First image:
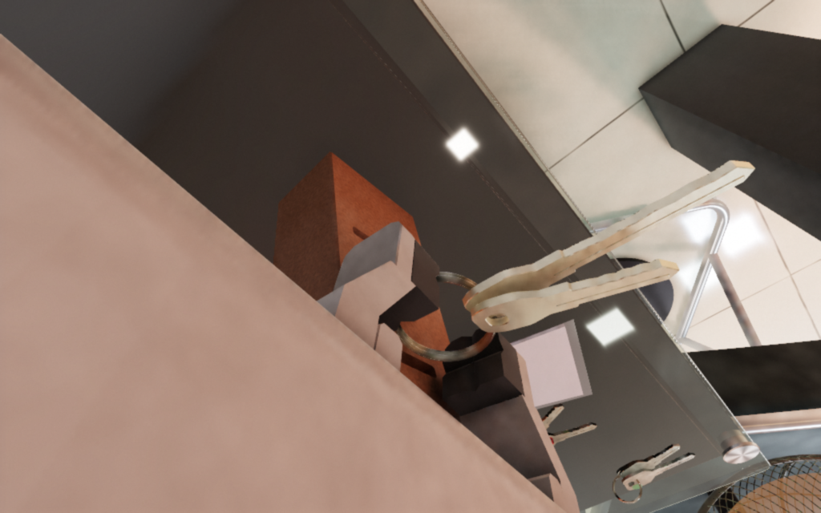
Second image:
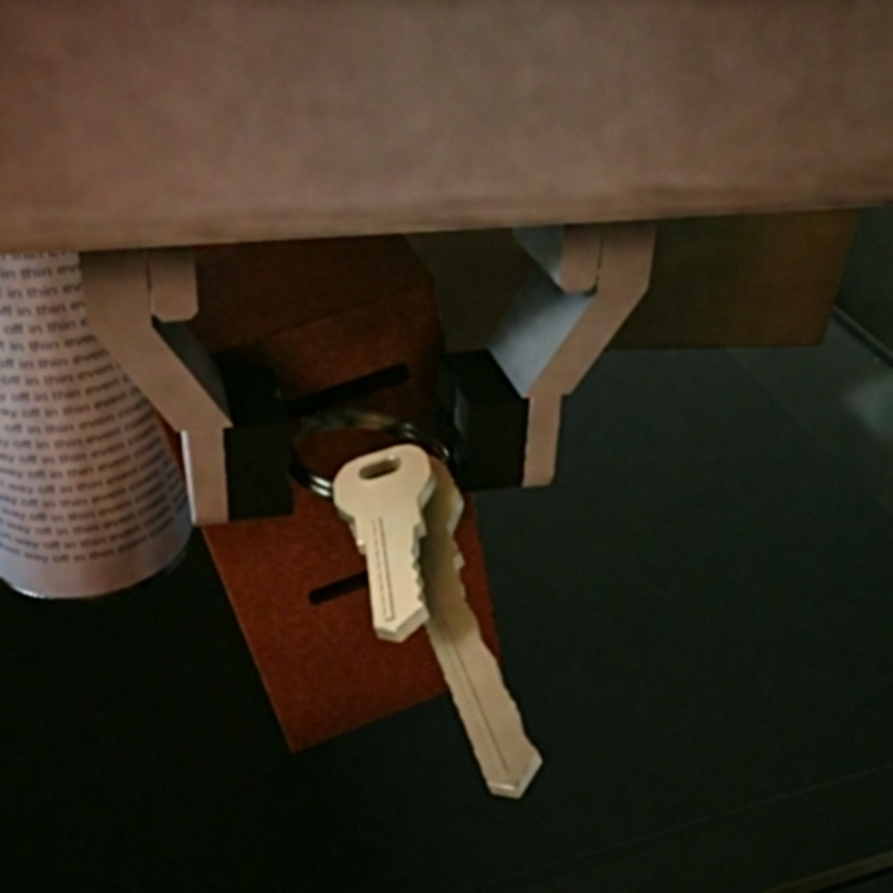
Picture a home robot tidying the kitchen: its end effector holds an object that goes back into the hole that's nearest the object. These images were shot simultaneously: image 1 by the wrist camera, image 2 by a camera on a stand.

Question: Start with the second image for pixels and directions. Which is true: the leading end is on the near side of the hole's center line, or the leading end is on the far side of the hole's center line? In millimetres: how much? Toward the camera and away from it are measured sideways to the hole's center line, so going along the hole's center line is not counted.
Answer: 4.1 mm to the far side
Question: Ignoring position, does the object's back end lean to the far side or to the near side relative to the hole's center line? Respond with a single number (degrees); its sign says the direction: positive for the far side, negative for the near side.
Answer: -8.3
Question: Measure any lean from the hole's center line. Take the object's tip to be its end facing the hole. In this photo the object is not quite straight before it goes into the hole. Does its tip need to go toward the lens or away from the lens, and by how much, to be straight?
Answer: Toward the lens, 8.3°
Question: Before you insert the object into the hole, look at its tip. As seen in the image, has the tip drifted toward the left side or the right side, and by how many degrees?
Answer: The right side, 4.7 degrees
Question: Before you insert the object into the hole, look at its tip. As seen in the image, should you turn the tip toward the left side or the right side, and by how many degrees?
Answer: The left side, 4.7 degrees
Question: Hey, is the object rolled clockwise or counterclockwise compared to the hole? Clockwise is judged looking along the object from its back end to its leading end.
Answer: clockwise
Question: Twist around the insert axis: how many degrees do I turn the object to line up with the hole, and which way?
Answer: 21.6°, counterclockwise
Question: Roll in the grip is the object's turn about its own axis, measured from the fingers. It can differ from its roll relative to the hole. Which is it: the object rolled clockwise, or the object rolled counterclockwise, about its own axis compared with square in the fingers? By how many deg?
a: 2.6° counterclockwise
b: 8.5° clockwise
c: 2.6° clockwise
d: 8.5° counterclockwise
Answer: b
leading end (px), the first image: (399, 337)
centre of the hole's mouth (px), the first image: (403, 357)
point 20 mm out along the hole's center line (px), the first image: (462, 317)
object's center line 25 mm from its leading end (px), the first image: (484, 300)
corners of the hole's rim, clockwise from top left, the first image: (365, 332), (434, 366), (437, 379), (366, 346)
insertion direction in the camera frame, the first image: [-0.73, 0.57, 0.36]
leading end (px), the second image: (356, 416)
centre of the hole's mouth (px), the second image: (330, 397)
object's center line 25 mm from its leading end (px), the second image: (383, 499)
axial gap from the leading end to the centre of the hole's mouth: 2.3 mm
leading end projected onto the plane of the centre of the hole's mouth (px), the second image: (352, 408)
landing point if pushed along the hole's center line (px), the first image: (393, 342)
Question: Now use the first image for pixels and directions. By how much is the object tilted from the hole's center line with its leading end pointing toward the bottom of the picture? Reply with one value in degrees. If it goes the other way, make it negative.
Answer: -9.5
